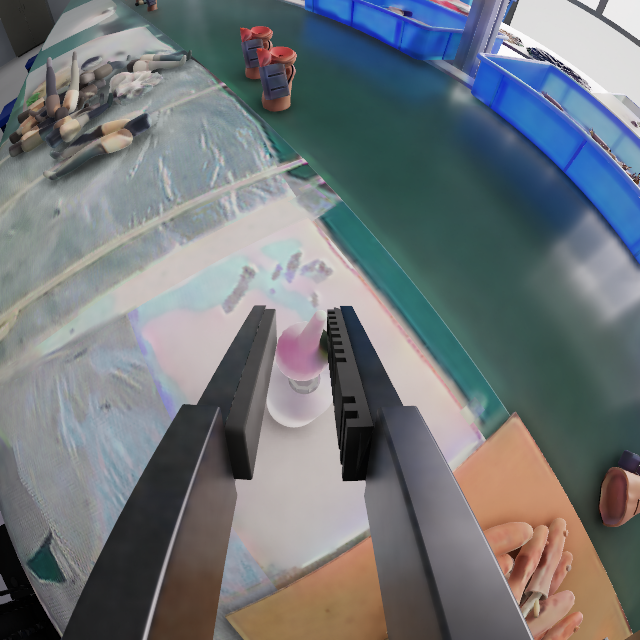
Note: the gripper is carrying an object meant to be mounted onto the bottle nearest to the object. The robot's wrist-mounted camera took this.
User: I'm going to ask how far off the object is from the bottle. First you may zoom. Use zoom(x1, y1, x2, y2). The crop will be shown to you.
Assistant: zoom(210, 290, 360, 440)
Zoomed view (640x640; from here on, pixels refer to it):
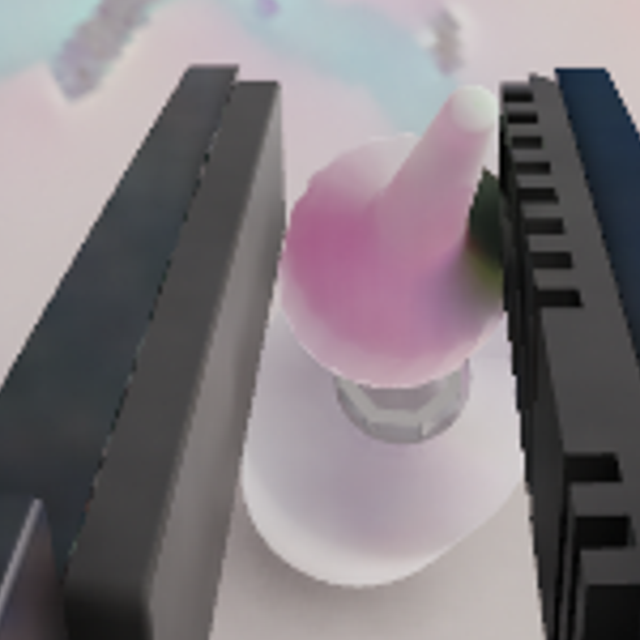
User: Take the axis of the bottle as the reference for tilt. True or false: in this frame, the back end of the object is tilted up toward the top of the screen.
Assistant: False
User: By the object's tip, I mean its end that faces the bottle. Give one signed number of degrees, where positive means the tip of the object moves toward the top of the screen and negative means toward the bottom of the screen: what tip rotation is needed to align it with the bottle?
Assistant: -2
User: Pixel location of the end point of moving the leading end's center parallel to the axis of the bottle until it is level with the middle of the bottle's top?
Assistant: [387, 389]
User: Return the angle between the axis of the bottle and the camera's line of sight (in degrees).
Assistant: 14
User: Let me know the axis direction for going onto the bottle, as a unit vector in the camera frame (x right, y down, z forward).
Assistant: [-0.05, 0.40, 0.91]
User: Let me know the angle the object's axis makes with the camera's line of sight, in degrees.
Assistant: 16
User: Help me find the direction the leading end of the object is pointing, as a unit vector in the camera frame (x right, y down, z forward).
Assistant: [-0.17, 0.36, 0.92]
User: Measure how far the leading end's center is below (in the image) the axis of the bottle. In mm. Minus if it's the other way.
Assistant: 2.4
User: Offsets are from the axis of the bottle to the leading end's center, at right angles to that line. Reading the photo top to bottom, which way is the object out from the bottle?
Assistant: Toward the bottom
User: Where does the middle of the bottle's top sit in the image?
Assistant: [400, 365]
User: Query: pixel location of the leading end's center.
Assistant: [387, 281]
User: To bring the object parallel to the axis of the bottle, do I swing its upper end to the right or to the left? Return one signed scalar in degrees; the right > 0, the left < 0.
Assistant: -6
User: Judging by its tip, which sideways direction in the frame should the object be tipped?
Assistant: Right
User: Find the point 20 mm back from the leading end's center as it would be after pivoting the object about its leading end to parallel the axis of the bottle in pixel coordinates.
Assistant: [387, 181]
